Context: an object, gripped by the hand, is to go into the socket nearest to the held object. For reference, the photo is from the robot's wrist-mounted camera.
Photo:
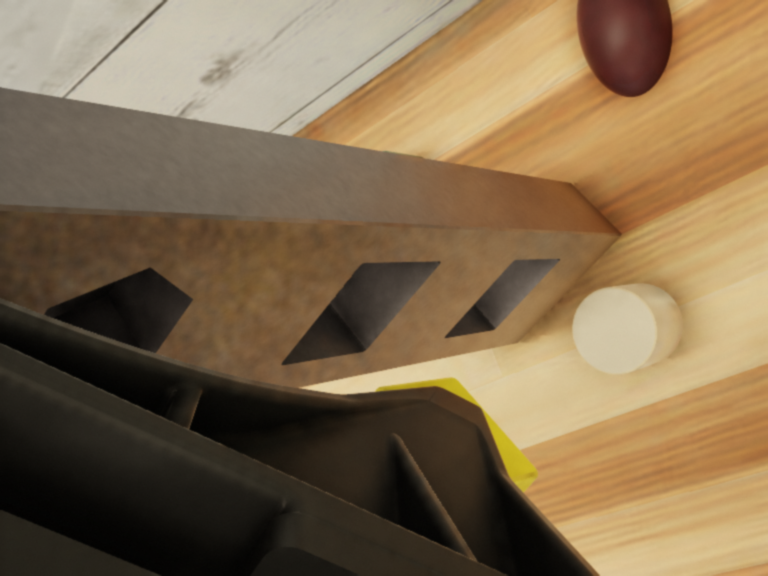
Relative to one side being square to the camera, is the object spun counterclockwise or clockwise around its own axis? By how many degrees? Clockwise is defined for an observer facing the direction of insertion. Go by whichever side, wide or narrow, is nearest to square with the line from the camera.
34° counterclockwise
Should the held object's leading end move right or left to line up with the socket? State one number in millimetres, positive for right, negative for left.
+12.9
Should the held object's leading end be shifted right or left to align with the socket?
Right
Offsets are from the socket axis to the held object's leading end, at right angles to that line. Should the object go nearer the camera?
No
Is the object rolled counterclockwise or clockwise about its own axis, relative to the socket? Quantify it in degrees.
0°
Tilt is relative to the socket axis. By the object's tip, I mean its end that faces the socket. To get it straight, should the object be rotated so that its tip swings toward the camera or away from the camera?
Toward the camera
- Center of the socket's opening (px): (363, 311)
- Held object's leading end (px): (381, 425)
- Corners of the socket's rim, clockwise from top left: (361, 262), (442, 261), (365, 351), (279, 365)
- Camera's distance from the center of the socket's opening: 21.3 cm
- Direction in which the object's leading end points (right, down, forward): [-0.57, -0.66, 0.49]
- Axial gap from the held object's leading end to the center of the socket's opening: 29.2 mm
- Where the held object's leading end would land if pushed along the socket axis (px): (307, 327)
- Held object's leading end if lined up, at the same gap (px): (435, 401)
